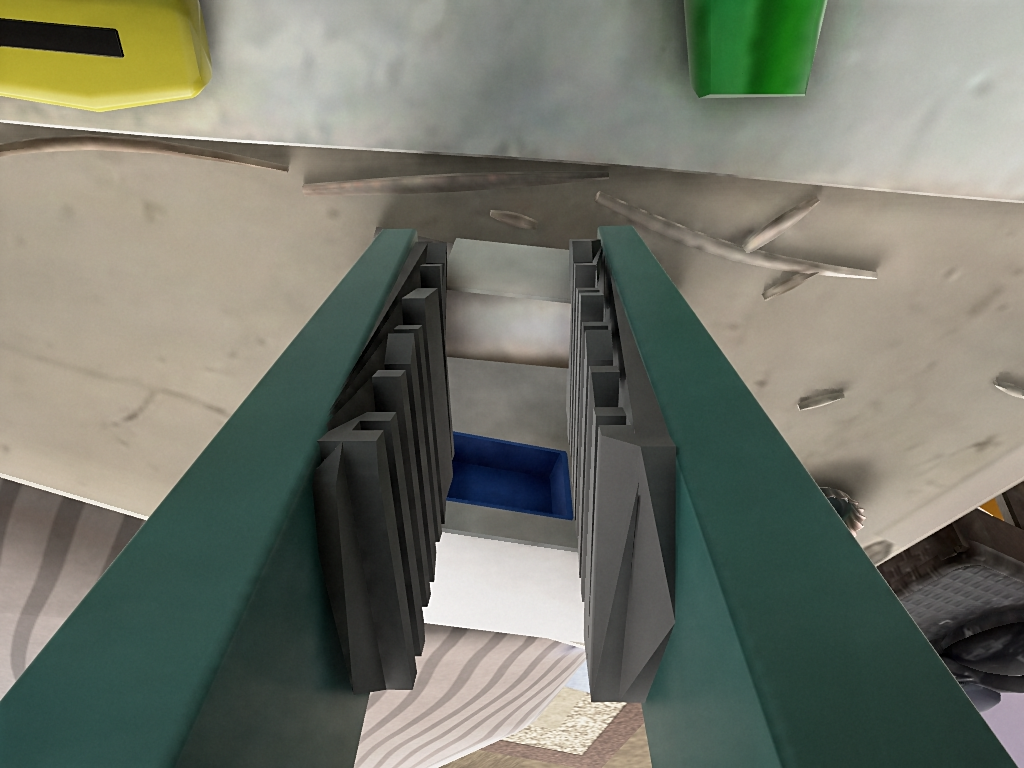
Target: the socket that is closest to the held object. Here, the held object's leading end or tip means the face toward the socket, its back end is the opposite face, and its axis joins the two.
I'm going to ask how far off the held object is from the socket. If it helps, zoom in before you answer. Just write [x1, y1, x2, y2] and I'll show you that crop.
[260, 180, 650, 570]
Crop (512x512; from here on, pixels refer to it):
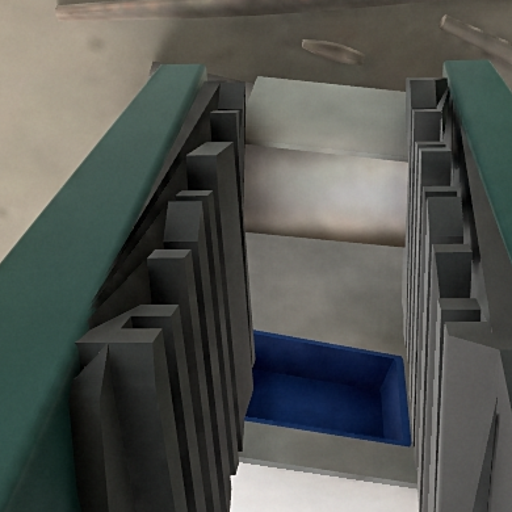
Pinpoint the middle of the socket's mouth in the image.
[317, 384]
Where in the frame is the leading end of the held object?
[333, 204]
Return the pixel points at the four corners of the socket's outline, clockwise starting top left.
[236, 330], [395, 358], [403, 441], [228, 413]
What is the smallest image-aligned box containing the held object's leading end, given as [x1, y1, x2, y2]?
[228, 162, 431, 251]
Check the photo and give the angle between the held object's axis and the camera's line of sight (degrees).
51 deg
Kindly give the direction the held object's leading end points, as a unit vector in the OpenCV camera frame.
[-0.01, 0.73, 0.68]
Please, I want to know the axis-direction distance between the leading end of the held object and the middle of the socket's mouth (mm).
25.6 mm
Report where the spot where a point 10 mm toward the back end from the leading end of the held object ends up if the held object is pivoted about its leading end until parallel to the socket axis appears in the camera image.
[362, 118]
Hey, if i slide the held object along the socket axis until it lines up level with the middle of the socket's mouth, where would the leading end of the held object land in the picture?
[274, 376]
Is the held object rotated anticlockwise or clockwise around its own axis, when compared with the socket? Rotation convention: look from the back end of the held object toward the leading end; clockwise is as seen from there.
clockwise
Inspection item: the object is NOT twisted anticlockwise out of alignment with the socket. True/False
True
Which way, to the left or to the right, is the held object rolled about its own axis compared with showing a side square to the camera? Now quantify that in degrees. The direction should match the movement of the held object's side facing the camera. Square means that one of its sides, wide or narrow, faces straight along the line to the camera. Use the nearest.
left, 7 deg
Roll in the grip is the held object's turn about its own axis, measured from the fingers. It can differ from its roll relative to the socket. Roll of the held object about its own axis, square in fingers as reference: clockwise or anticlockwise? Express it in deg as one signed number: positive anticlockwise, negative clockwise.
-8
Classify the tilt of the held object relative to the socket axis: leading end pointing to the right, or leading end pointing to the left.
right
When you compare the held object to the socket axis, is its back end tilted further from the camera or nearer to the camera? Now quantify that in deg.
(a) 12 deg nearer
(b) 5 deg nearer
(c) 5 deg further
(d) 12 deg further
b
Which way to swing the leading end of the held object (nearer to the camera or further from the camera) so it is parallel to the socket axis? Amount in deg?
nearer, 5 deg
